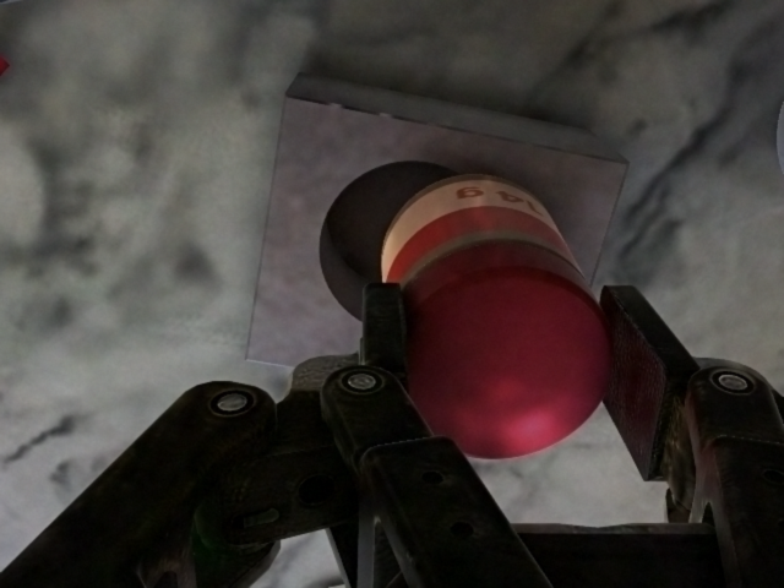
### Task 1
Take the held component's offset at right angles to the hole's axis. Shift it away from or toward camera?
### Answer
Toward

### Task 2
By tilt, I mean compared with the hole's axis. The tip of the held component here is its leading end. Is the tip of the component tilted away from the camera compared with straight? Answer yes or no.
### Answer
no

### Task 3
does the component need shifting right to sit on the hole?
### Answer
no

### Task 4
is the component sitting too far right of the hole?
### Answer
yes

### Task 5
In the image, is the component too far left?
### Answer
No
